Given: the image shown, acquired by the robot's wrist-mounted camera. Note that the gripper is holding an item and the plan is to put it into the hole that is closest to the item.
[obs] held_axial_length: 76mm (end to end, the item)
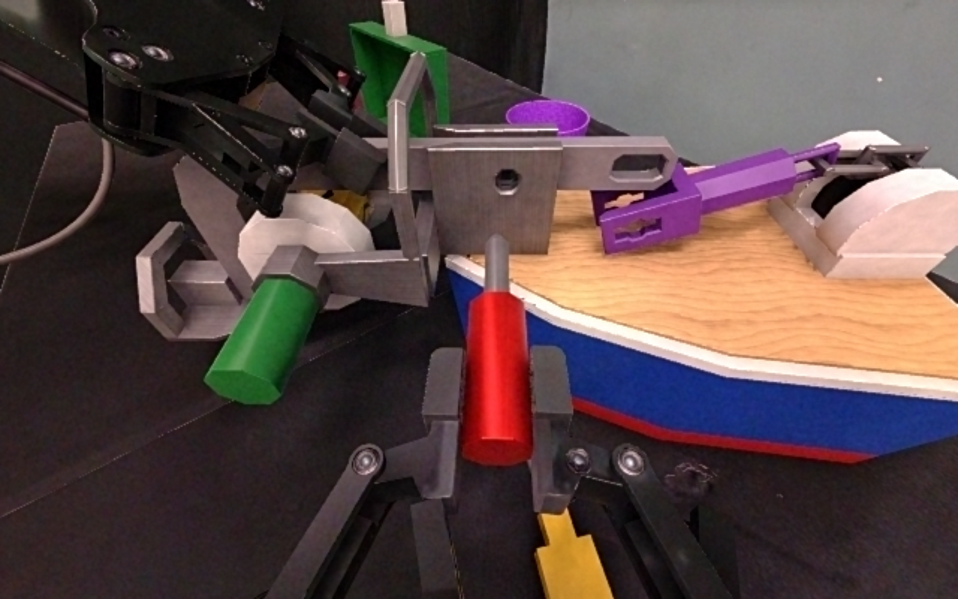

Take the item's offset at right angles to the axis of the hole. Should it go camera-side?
Yes.
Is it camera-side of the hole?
No.
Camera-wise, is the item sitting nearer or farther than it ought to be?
farther
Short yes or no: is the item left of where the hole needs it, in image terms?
Yes
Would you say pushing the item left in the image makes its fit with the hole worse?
Yes
